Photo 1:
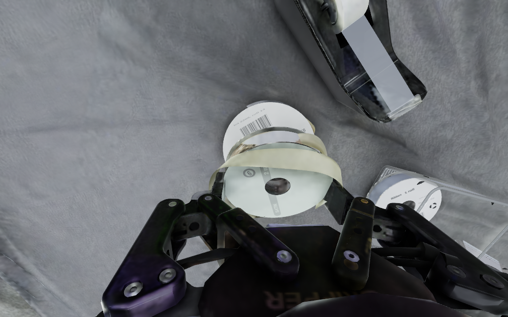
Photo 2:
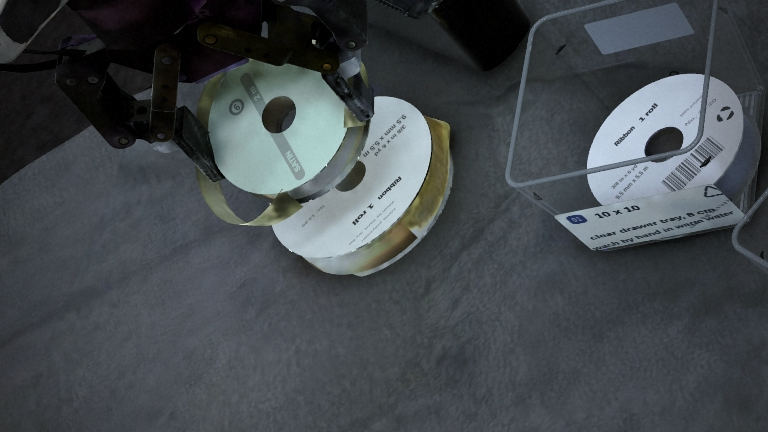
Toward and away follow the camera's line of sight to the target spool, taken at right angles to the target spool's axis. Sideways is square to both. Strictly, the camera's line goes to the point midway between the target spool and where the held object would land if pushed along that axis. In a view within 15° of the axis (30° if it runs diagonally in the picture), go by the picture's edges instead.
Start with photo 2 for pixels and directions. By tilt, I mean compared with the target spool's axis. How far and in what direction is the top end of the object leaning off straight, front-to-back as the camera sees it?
16° toward the camera

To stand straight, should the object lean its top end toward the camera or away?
away

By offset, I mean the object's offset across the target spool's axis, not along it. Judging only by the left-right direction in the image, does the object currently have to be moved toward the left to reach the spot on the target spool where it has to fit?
No
